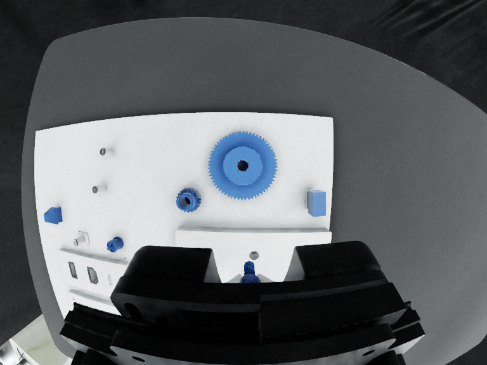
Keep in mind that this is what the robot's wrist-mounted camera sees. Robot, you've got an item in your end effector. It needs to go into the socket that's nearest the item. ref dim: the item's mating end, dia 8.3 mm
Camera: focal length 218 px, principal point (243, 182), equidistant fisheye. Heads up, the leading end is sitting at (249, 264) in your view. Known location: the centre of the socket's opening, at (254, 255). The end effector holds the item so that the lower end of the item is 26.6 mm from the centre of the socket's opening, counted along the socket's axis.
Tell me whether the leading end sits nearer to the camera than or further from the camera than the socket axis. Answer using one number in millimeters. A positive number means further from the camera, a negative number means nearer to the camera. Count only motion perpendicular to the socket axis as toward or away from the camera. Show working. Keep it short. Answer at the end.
Leading end at (249, 264), socket at (254, 255)
Gap along the axis ≈ 26.6 mm
Pushed straight in, it lands at (248, 252)
Its miss has a component of 3.3 px nearer to the camera
Scale that way ≈ 0.97 px/mm
Offset = 3.3 / 0.97 = 3.4 mm
Answer: -3.4
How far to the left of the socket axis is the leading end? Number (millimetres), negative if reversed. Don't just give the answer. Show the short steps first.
Leading end at (249, 264), socket at (254, 255)
Gap along the axis ≈ 26.6 mm
Pushed straight in, it lands at (248, 252)
Its miss has a component of 5.2 px to the left
Scale that way ≈ 1.07 px/mm
Offset = 5.2 / 1.07 = 4.9 mm
Answer: 4.9
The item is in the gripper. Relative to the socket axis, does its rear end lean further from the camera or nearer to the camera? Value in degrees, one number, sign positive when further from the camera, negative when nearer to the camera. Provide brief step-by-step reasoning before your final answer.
If it were straight, the item would be seen about 26° from end-on
It's seen about 35° from end-on
Its rear end leans 35 - 26 = 9° further from the camera, so its leading end points nearer to the camera
Answer: 9
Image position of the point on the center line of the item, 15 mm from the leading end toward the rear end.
(249, 275)
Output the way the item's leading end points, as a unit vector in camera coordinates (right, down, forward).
[0.00, -0.23, 0.97]
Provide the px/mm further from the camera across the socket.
1.0
